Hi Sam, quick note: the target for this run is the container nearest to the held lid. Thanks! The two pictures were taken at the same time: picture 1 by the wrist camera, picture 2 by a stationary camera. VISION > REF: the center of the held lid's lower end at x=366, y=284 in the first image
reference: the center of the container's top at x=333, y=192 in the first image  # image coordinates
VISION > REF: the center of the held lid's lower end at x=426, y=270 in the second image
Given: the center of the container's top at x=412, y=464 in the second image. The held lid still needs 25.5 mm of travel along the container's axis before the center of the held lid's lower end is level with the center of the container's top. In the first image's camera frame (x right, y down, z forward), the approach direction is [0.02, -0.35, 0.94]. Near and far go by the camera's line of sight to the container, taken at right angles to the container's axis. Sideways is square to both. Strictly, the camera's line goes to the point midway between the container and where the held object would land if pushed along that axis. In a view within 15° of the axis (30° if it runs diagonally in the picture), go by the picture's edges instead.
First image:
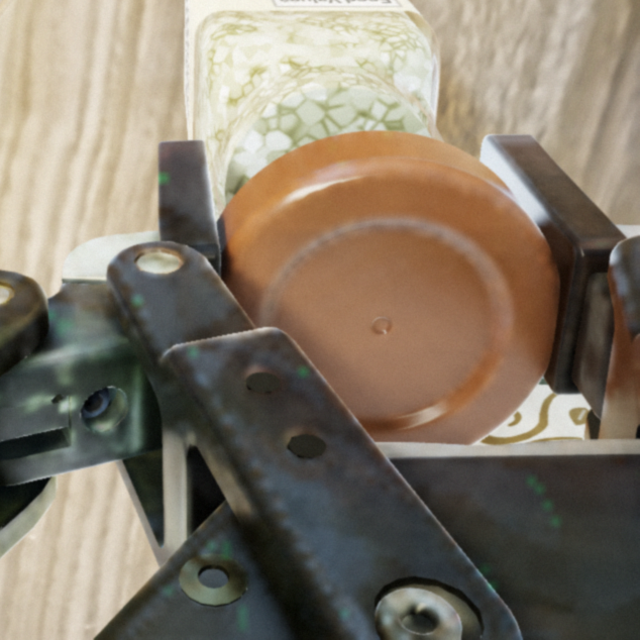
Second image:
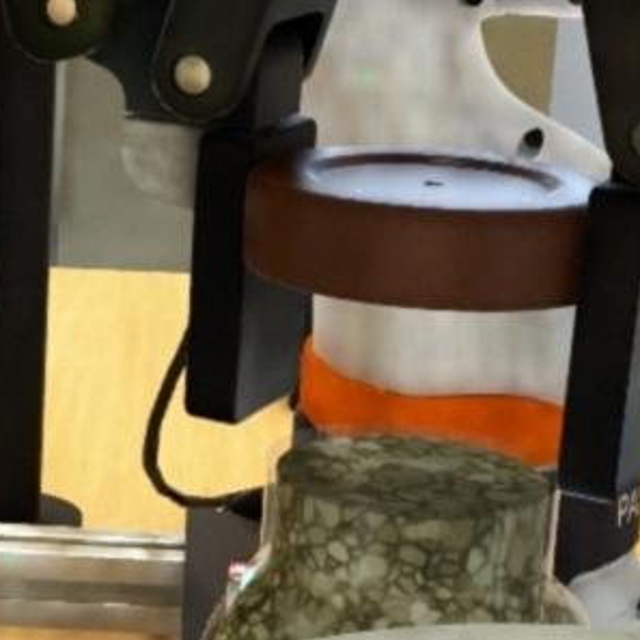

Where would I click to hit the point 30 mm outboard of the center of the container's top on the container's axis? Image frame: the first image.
x=369, y=286
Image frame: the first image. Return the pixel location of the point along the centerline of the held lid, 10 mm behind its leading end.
x=380, y=322
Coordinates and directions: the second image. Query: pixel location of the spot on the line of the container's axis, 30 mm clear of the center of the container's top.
x=431, y=231
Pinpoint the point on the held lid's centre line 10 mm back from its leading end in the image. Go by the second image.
x=433, y=190
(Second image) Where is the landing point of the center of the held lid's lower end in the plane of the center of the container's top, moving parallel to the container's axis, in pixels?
x=409, y=469
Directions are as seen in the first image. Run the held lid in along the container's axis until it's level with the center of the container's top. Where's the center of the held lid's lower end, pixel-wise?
x=336, y=205
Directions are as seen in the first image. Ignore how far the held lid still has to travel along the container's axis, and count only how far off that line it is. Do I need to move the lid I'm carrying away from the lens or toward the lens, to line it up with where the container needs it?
I need to move it toward the lens.
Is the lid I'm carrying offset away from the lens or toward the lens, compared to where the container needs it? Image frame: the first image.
It's offset away from the lens.
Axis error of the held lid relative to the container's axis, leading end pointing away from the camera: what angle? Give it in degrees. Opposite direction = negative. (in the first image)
0.9
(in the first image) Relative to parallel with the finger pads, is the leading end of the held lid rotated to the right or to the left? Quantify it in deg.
1.4° right
